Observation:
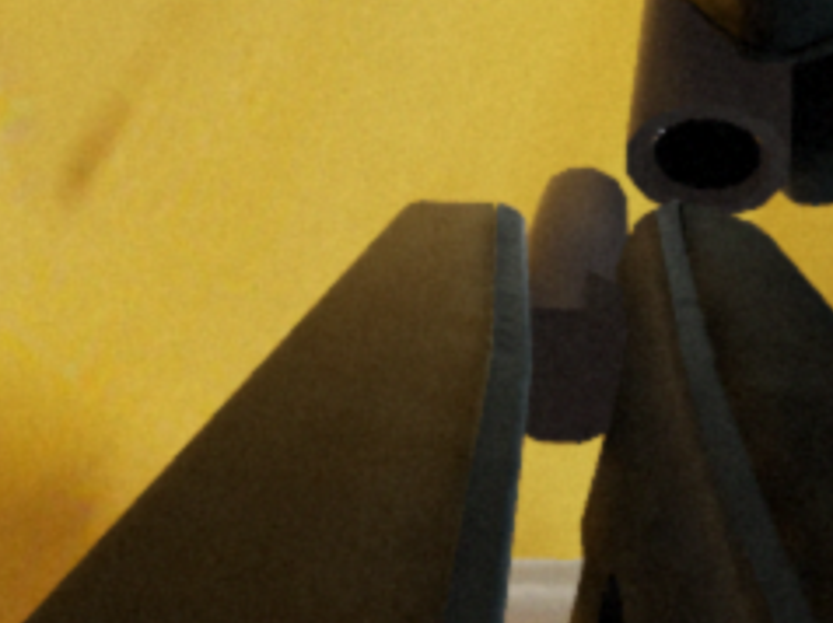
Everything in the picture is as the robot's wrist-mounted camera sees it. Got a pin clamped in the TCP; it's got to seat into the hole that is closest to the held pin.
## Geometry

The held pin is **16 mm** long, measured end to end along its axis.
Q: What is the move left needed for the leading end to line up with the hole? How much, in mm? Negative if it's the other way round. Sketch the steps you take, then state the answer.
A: Leading end at (583, 207), hole at (706, 163)
Gap along the axis ≈ 3.5 mm
Pushed straight in, it lands at (591, 157)
Its miss has a component of 114.9 px left
Scale that way ≈ 19.45 px/mm
Offset = 114.9 / 19.45 = 5.9 mm
Answer: -5.9

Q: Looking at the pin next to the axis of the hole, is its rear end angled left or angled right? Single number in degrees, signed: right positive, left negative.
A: 1

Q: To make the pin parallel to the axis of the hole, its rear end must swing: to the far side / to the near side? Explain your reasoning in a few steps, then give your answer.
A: If it were straight, the pin would be seen about 49° from end-on
It's seen about 26° from end-on
Its rear end leans 49 - 26 = 23° to the near side, so its leading end points to the far side
Answer: Far side

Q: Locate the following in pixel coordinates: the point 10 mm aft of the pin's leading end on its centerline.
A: (569, 304)

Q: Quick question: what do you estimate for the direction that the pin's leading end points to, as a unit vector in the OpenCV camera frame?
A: [0.12, -0.44, 0.89]
